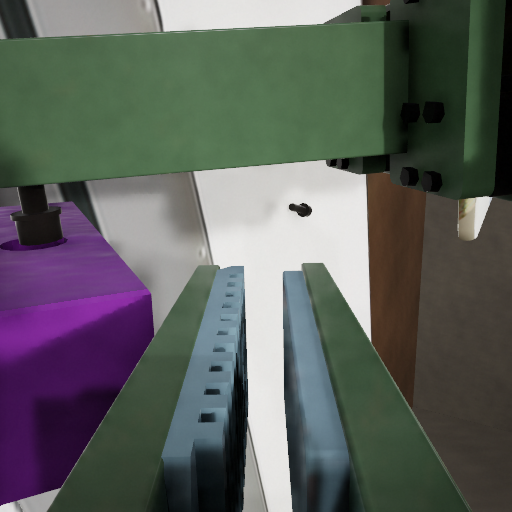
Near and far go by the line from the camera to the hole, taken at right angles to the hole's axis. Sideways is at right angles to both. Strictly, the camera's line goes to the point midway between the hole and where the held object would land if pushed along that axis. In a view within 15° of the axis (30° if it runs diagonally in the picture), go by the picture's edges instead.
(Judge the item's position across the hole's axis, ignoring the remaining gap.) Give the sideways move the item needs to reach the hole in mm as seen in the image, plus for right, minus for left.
-1.5 mm
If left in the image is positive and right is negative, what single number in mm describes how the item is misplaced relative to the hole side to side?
-1.5 mm
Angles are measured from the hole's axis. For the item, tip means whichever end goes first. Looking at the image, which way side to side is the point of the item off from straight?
Right
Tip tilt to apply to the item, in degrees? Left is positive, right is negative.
+4.1°
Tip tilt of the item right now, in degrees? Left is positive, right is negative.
-4.1°
